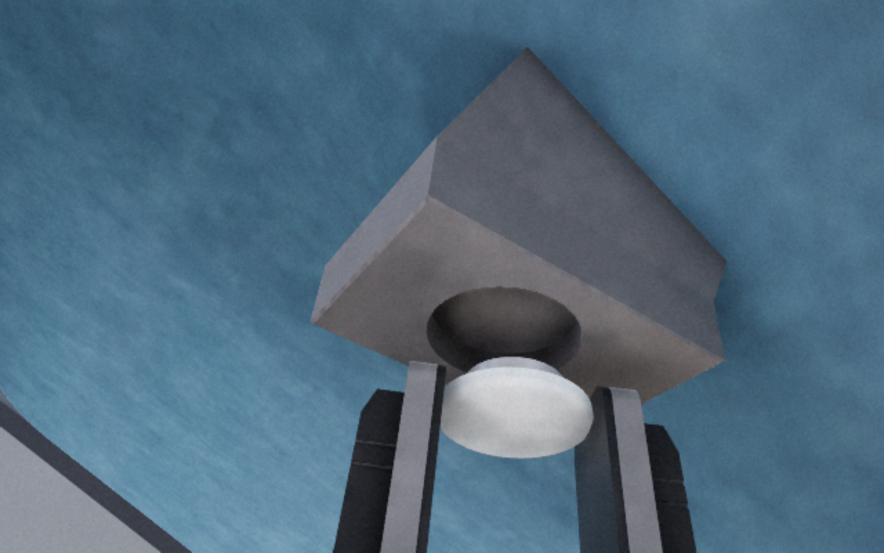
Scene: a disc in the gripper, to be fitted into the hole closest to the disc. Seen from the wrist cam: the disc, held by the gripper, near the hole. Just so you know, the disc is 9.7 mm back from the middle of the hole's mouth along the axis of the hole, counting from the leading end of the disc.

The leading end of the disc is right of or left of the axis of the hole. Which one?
Right
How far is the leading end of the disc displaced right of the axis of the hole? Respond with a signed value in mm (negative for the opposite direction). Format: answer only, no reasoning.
2.5
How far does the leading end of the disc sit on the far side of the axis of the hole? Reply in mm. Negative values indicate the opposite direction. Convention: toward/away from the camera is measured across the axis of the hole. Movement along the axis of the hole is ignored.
2.0
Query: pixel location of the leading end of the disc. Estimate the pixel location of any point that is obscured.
(514, 384)
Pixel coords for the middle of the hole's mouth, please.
(503, 337)
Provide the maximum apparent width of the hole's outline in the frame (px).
156 px
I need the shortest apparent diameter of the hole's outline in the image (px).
92 px
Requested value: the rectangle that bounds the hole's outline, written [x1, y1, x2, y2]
[426, 286, 582, 379]
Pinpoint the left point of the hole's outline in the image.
(426, 333)
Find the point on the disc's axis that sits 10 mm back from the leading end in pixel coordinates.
(513, 431)
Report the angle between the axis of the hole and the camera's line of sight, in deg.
54°
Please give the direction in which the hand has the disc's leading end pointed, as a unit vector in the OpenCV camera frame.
[0.09, -0.77, 0.63]
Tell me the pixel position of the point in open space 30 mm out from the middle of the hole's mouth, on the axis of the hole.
(496, 478)
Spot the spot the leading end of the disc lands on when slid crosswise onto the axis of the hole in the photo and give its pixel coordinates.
(501, 378)
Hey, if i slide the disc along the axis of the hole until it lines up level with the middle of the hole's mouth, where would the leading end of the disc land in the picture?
(515, 343)
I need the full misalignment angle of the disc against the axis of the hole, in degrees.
1°
